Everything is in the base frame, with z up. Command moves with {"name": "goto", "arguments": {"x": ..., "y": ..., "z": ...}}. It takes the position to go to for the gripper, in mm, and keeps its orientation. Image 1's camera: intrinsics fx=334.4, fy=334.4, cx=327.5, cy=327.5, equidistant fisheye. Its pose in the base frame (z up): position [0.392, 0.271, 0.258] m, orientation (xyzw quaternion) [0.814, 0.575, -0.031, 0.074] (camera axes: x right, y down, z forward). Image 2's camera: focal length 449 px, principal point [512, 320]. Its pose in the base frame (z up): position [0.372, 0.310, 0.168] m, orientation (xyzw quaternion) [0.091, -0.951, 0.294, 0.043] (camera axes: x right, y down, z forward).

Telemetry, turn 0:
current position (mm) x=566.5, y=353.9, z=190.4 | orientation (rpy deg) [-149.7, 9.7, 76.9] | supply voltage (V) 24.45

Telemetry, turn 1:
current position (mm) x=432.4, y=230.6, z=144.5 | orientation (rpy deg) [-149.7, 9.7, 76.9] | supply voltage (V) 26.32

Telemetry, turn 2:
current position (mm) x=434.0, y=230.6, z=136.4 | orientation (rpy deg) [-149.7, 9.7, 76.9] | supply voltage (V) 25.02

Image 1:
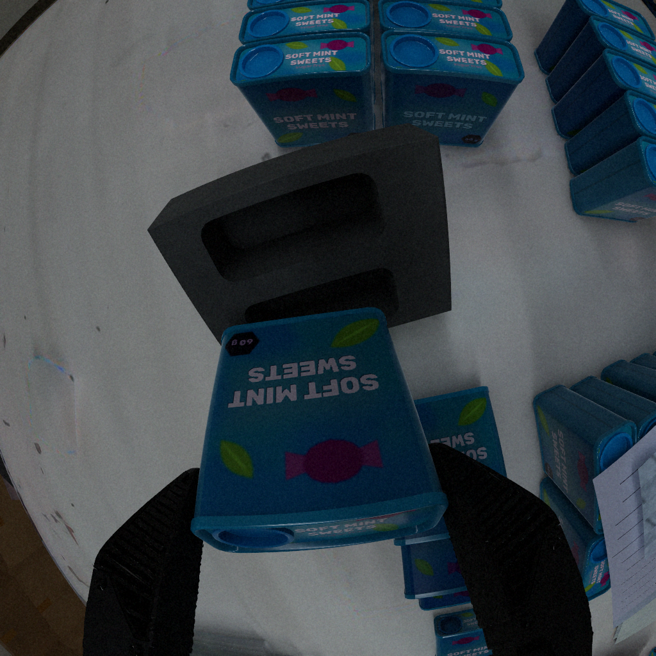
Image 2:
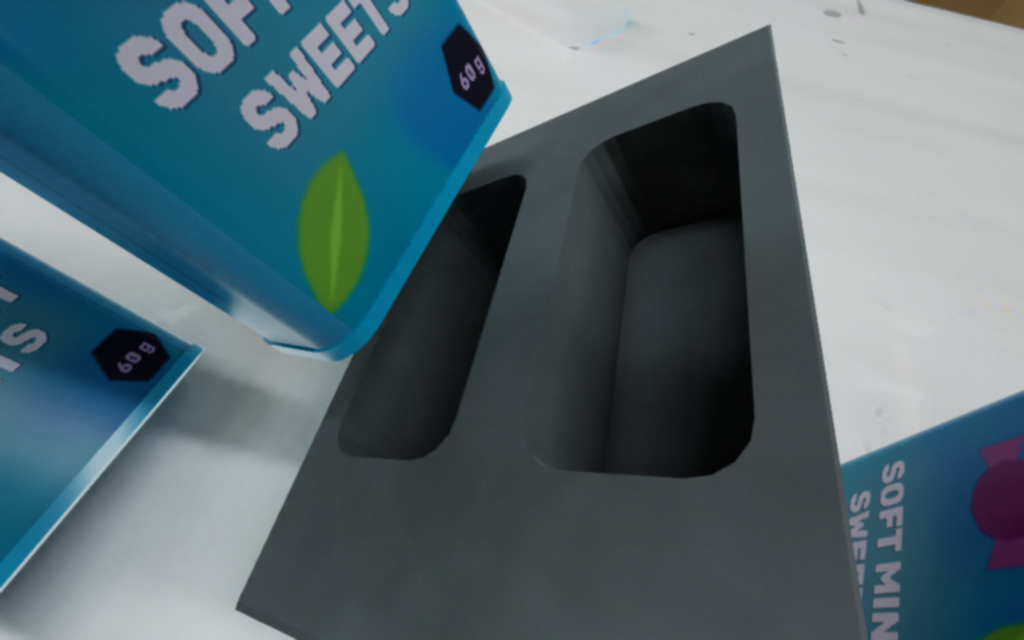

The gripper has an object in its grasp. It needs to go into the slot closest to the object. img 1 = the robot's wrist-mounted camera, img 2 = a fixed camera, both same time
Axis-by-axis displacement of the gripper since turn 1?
x=1.6, y=0.0, z=-8.1
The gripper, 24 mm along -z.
{"name": "goto", "arguments": {"x": 434.0, "y": 230.6, "z": 112.4}}
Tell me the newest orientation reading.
[-149.7, 9.7, 76.9]
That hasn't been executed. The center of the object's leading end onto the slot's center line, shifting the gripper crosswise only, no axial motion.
{"name": "goto", "arguments": {"x": 434.7, "y": 242.5, "z": 135.8}}
